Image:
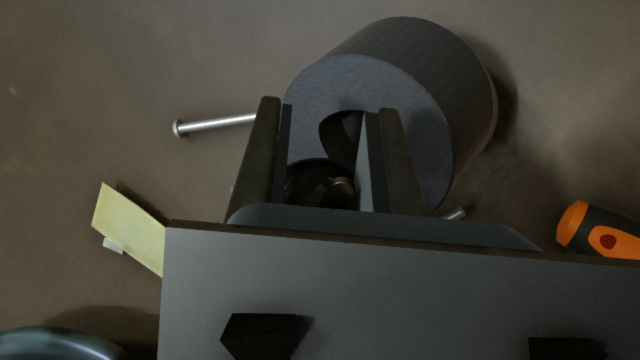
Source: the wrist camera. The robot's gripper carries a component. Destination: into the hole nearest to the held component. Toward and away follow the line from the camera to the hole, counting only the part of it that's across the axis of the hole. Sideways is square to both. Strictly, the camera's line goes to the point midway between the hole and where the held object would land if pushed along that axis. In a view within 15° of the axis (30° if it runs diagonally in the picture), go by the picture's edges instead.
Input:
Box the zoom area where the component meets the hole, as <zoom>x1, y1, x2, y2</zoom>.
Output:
<zoom>200, 50, 440, 290</zoom>
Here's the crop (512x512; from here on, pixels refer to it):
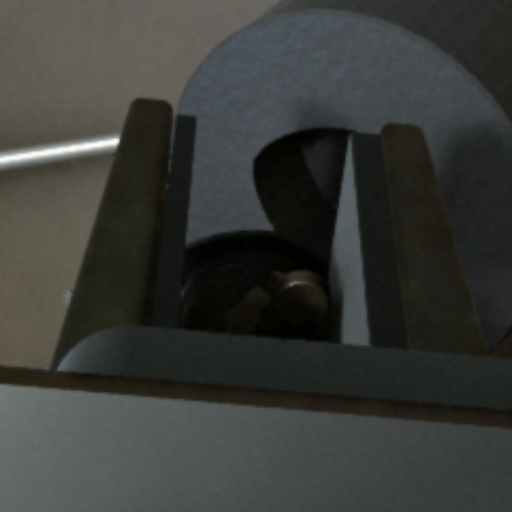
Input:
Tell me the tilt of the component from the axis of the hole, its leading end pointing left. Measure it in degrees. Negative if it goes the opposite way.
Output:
23
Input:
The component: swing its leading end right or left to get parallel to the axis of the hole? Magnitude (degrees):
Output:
23° right
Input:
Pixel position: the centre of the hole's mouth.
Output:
(344, 209)
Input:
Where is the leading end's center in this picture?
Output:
(253, 304)
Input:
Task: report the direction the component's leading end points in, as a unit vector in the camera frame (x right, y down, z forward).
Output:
[0.06, -0.61, 0.79]
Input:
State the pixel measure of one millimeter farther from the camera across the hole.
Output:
6.5
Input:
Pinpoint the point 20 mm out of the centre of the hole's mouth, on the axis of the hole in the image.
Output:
(271, 283)
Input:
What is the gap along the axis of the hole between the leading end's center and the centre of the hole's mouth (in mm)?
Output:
24.6
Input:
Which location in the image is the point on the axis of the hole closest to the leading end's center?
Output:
(252, 302)
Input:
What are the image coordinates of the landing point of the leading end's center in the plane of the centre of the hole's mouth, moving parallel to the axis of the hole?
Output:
(345, 211)
